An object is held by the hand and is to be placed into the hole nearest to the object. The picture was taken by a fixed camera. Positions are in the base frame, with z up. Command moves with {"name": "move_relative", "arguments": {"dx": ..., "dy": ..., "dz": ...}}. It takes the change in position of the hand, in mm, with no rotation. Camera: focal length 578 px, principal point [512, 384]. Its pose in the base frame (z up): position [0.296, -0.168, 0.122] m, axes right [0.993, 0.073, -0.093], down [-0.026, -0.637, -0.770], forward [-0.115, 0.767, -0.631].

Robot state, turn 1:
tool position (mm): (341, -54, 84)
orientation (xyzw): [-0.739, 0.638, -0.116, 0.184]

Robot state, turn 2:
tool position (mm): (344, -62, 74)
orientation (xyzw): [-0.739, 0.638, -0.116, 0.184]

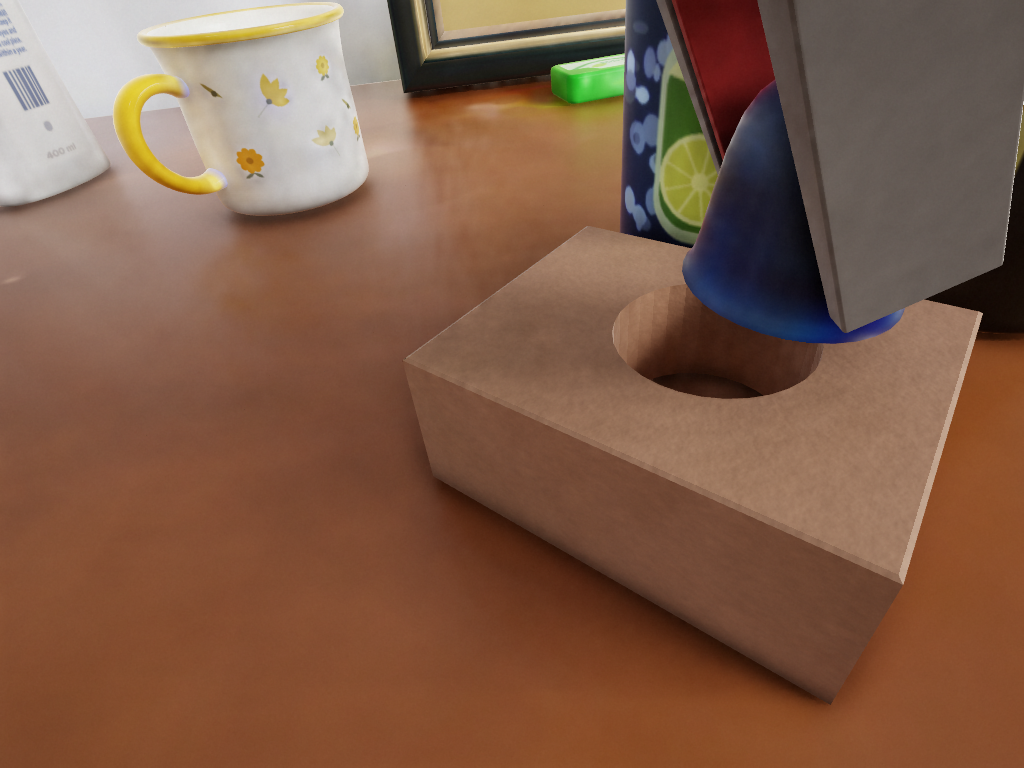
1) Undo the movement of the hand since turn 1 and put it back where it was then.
{"name": "move_relative", "arguments": {"dx": -3, "dy": 8, "dz": 10}}
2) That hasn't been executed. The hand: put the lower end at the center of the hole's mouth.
{"name": "move_relative", "arguments": {"dx": -11, "dy": 7, "dz": -18}}
